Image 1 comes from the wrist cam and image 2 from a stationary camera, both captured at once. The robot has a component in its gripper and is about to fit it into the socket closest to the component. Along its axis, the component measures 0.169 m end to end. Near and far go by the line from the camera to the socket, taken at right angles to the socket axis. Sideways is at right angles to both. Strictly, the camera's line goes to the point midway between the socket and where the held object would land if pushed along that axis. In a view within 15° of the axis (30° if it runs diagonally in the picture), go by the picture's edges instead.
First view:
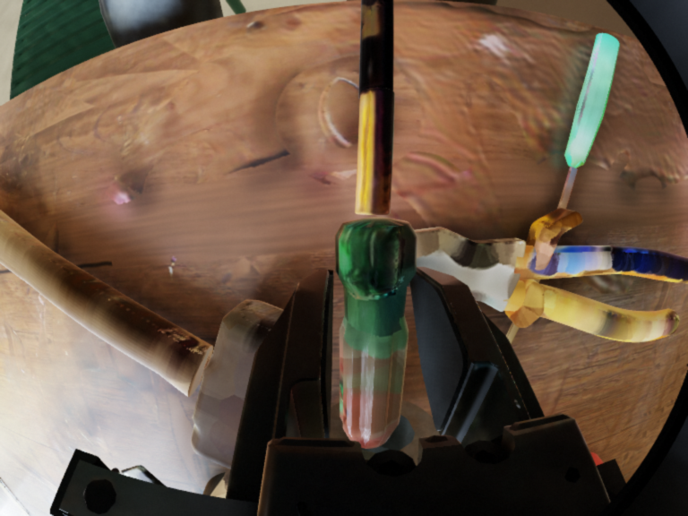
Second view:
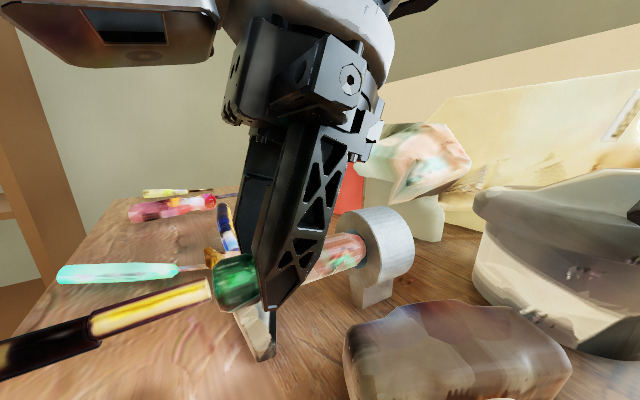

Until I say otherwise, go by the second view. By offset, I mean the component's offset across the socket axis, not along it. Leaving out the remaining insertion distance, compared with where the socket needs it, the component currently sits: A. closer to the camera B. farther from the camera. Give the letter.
A
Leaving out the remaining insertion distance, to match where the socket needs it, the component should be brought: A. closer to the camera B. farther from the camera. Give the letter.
B
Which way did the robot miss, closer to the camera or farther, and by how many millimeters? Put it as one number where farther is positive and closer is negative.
-6.9 mm
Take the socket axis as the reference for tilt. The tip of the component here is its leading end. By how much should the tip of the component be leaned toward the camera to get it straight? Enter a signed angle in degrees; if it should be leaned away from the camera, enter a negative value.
3°
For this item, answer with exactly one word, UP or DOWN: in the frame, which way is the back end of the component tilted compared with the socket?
DOWN
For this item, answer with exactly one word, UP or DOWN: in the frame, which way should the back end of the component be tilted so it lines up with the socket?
UP
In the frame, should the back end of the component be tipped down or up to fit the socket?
up
